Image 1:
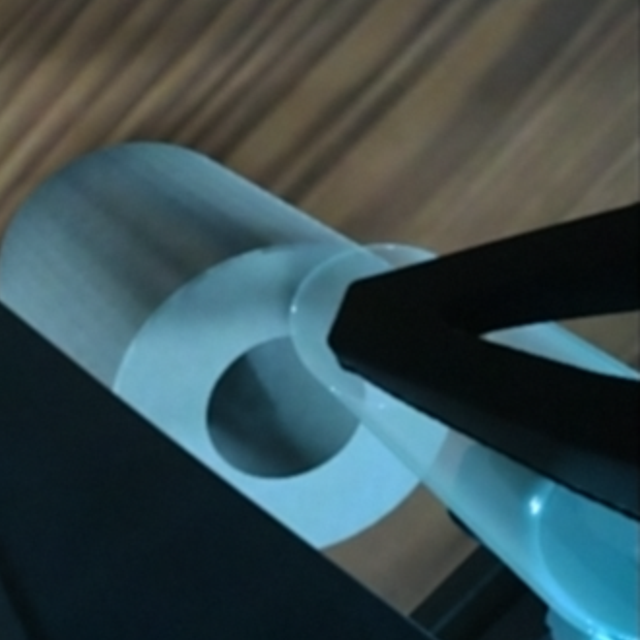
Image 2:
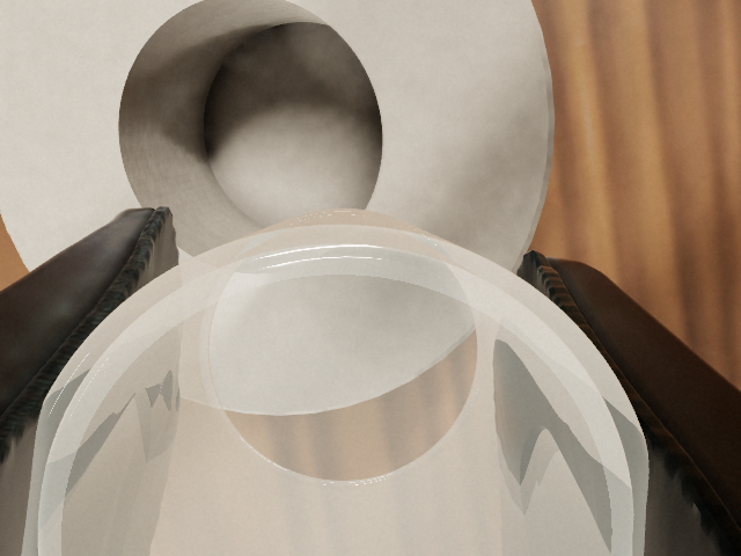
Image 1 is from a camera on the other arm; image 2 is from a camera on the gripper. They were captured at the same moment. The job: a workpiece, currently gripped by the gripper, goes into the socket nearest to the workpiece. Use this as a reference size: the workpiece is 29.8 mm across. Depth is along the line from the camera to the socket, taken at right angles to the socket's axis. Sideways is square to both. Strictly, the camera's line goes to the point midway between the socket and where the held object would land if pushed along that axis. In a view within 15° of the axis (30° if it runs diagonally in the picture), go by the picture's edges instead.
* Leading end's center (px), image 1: [388, 326]
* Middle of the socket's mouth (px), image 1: [285, 408]
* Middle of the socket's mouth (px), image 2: [246, 140]
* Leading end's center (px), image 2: [344, 351]
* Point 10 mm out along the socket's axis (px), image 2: [213, 144]
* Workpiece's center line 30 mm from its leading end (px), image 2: [342, 460]
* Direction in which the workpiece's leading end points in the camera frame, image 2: [-0.03, -0.12, 0.99]
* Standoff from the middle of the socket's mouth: 8.6 mm
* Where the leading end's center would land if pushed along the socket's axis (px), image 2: [358, 326]
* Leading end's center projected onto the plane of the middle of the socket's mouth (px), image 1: [339, 294]

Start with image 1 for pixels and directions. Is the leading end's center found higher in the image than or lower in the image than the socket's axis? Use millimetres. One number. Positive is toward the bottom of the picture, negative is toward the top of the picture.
-23.1

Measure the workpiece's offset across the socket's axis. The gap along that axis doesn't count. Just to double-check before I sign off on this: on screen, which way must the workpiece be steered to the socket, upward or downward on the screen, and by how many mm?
Downward, 23.1 mm

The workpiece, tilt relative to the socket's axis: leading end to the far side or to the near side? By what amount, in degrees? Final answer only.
Far side, 12 degrees

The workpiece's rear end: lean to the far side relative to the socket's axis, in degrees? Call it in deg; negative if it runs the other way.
-12

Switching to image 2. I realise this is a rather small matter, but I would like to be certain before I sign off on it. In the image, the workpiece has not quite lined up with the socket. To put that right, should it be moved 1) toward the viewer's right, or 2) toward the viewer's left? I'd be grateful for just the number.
2

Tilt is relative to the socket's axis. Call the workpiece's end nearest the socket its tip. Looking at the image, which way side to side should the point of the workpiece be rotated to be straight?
Right

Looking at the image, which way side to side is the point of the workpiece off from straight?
Left
